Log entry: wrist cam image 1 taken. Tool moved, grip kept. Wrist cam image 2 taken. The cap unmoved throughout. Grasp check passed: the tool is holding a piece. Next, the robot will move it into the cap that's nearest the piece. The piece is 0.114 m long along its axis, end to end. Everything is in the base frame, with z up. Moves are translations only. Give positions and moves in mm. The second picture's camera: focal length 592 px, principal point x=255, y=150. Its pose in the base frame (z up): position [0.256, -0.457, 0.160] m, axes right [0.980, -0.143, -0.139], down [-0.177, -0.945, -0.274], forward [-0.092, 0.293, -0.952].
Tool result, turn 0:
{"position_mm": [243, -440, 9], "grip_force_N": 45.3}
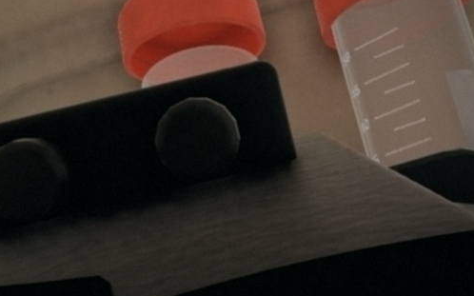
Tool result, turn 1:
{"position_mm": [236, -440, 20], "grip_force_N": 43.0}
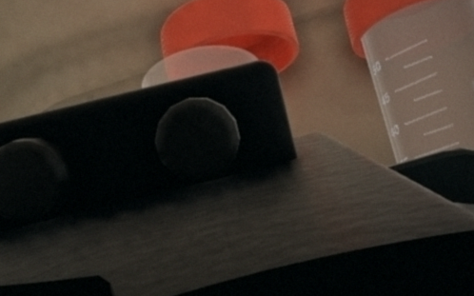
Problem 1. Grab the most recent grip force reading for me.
43.0 N
